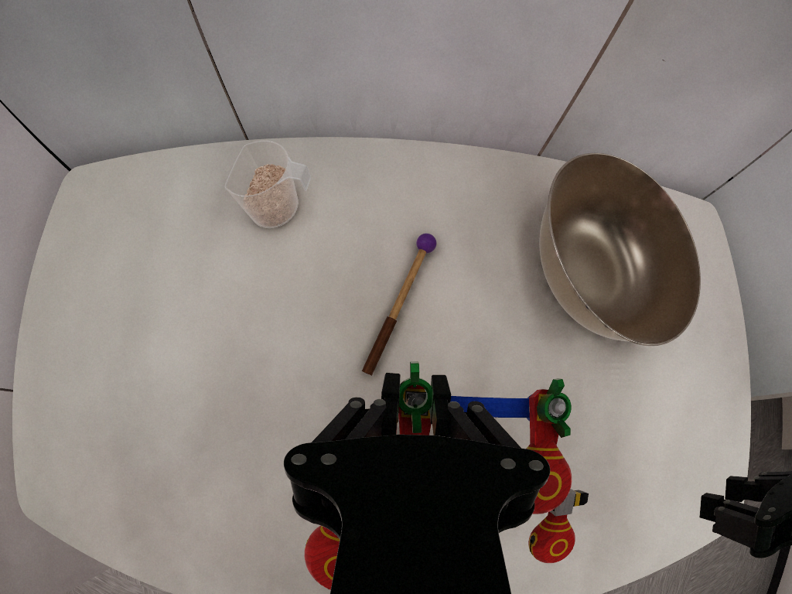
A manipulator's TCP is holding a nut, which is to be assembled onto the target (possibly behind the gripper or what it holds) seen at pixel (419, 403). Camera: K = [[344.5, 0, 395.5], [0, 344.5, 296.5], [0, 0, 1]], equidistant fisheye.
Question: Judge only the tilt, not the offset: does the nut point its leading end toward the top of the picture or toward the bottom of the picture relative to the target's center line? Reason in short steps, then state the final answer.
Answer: Leading end at x=414, y=394
10 mm back along its center line: x=415, y=396
If it were straight, that would be at x=416, y=394
The difference has a component of 1.9 px toward the bottom of the picture
At about 2.09 px/mm, that's 1.9 / 2.09 = 0.9 mm
Its back end leans asin(0.9 / 10) = 5° that way, so its leading end points toward the top of the picture
Answer: up

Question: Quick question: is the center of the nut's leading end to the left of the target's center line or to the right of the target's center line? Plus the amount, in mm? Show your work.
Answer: Leading end at x=414, y=394, target at x=419, y=403
Gap along the axis ≈ 1.4 mm
Pushed straight on, it lands at x=414, y=394
Its miss has a component of 5.2 px to the left
Scale that way ≈ 1.97 px/mm
Offset = 5.2 / 1.97 = 2.6 mm
Answer: left, 2.6 mm

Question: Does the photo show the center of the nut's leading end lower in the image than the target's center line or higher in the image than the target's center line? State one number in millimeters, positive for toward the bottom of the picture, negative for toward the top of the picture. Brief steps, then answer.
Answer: Leading end at x=414, y=394, target at x=419, y=403
Gap along the axis ≈ 1.4 mm
Pushed straight on, it lands at x=414, y=394
Its miss has a component of 9.3 px toward the top of the picture
Scale that way ≈ 1.95 px/mm
Offset = 9.3 / 1.95 = 4.8 mm
Answer: -4.8
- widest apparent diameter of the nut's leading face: 36 px
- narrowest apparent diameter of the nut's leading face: 35 px
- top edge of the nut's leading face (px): x=414, y=376
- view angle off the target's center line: 8 degrees
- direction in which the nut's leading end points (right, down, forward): [0.01, 0.18, 0.98]
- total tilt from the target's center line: 7 degrees
